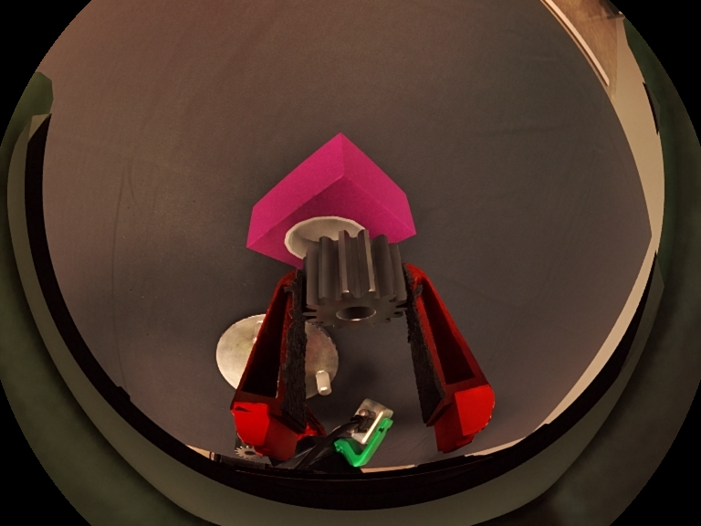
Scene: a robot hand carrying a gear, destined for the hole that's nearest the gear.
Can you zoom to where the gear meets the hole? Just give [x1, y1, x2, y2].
[220, 60, 560, 400]
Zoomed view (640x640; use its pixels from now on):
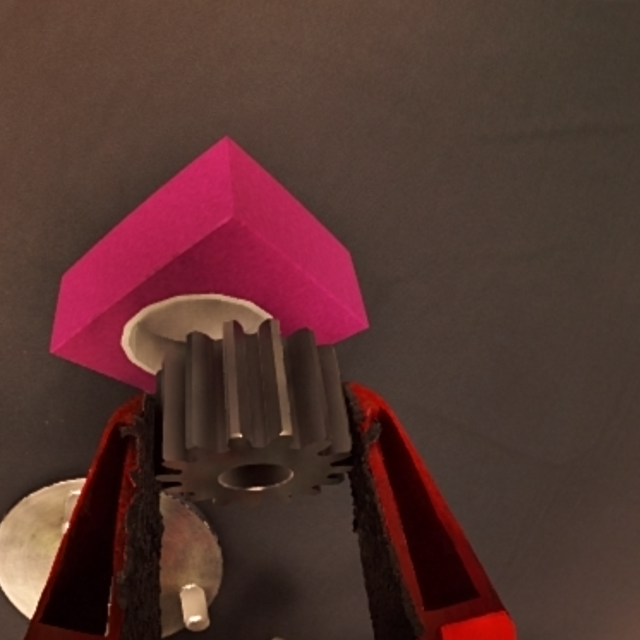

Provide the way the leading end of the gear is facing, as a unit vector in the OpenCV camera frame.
[-0.06, -0.85, 0.53]

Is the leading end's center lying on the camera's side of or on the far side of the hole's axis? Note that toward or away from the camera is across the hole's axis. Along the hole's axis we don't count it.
Camera's side

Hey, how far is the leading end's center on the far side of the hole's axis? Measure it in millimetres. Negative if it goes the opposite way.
-29

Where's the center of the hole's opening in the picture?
[200, 343]

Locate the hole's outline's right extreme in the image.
[273, 339]

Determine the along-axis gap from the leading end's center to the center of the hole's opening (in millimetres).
28 mm

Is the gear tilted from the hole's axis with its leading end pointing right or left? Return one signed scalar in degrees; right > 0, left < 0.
1

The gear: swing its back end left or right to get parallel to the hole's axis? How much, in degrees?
Right, 1°

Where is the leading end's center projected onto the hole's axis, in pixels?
[204, 427]

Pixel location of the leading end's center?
[247, 374]

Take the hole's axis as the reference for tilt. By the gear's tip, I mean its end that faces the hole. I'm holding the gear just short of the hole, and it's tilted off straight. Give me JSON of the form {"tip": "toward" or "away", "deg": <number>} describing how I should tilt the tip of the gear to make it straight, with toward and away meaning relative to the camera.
{"tip": "toward", "deg": 4}

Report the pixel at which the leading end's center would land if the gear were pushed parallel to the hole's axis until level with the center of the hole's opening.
[239, 280]

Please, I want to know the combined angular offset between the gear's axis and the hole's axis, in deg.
4°
